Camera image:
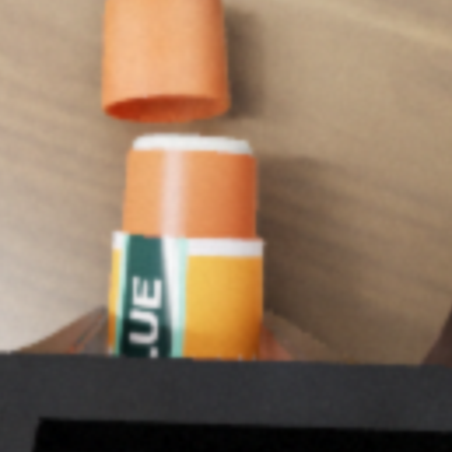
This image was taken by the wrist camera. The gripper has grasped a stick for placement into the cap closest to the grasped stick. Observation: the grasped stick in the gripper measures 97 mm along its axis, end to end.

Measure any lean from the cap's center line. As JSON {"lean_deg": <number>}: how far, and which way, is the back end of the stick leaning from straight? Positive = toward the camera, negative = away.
{"lean_deg": -5}
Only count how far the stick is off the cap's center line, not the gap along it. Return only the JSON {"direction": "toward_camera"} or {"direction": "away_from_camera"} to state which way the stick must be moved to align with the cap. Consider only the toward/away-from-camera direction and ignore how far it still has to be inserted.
{"direction": "away_from_camera"}
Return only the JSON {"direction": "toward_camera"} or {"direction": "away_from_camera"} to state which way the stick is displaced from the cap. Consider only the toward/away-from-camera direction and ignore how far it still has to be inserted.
{"direction": "toward_camera"}
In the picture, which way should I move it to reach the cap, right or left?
left
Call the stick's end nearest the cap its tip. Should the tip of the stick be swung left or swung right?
It should be swung left.
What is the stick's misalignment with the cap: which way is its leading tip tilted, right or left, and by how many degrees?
Right, 5 degrees
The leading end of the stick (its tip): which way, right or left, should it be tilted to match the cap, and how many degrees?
Left, 5°
